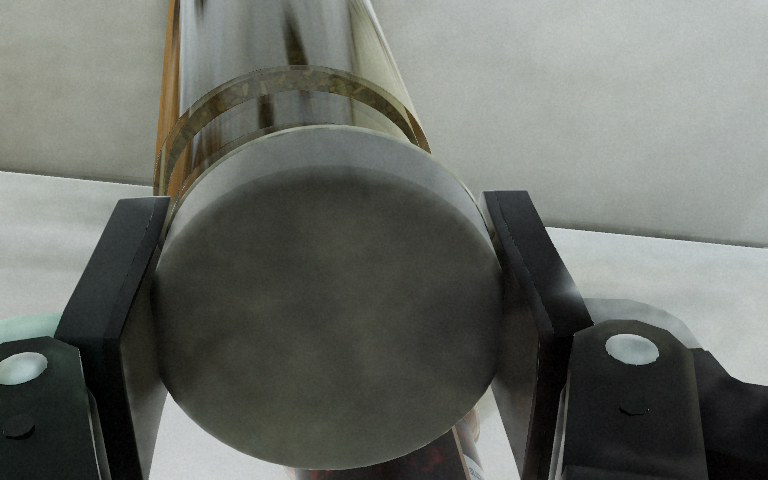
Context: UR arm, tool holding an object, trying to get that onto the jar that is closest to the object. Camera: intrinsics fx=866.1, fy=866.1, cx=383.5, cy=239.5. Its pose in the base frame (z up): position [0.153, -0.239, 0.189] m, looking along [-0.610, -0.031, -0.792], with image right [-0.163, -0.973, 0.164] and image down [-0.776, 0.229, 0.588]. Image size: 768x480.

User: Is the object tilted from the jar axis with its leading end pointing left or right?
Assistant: Right
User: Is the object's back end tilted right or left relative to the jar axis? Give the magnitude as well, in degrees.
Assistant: 5 degrees left
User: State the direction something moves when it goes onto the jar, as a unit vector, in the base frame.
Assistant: [0.00, 0.00, -1.00]
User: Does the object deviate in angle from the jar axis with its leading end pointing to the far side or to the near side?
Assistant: Far side
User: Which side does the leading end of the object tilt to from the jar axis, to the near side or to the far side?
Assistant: Far side
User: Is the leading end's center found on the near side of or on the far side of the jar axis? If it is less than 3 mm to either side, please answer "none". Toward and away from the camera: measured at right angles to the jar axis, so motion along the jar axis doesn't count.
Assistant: none
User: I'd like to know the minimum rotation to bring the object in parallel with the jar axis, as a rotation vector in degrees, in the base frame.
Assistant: [4, -9, 0]
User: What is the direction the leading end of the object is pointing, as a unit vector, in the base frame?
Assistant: [-0.16, -0.07, -0.98]
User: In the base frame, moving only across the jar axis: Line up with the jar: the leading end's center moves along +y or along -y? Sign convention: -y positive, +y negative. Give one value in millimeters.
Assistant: -2
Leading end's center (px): [329, 279]
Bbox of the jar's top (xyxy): [166, 124, 439, 344]
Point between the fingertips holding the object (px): [328, 248]
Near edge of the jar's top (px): [284, 123]
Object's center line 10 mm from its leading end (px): [330, 320]
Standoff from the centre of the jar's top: 8 mm
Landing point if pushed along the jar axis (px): [323, 243]
